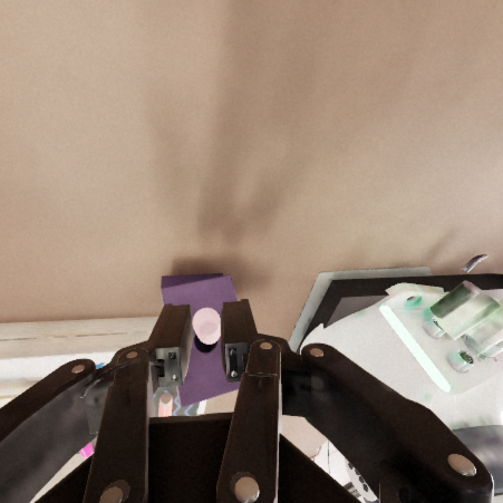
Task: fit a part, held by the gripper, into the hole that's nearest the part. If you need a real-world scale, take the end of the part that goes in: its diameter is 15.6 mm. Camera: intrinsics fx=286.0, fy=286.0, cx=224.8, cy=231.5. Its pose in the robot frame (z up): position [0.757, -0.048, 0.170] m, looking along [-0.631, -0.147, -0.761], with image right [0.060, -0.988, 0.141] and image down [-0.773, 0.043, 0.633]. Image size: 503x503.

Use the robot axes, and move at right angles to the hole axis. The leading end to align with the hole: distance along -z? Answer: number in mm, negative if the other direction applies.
-2.9
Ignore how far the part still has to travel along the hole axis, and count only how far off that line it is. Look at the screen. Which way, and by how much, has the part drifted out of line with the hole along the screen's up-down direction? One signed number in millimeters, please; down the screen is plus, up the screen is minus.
-3.1 mm
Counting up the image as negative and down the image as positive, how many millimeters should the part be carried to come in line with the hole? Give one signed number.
+3.1 mm
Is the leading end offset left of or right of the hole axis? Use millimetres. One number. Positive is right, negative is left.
-1.0
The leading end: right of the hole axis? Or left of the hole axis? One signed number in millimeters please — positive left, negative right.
1.0
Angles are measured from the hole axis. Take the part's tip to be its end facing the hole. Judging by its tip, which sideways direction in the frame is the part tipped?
Right
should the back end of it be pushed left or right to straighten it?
right
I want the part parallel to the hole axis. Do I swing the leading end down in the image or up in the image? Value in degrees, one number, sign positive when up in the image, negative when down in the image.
1.7
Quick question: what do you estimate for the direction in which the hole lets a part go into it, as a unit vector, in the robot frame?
[-0.91, 0.09, -0.41]
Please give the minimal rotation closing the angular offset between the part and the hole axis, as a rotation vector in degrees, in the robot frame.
[4, -3, -11]
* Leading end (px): (209, 331)
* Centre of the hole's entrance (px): (205, 340)
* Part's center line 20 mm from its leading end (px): (207, 325)
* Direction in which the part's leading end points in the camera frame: [0.00, 0.48, 0.88]
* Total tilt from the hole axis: 11.8 degrees
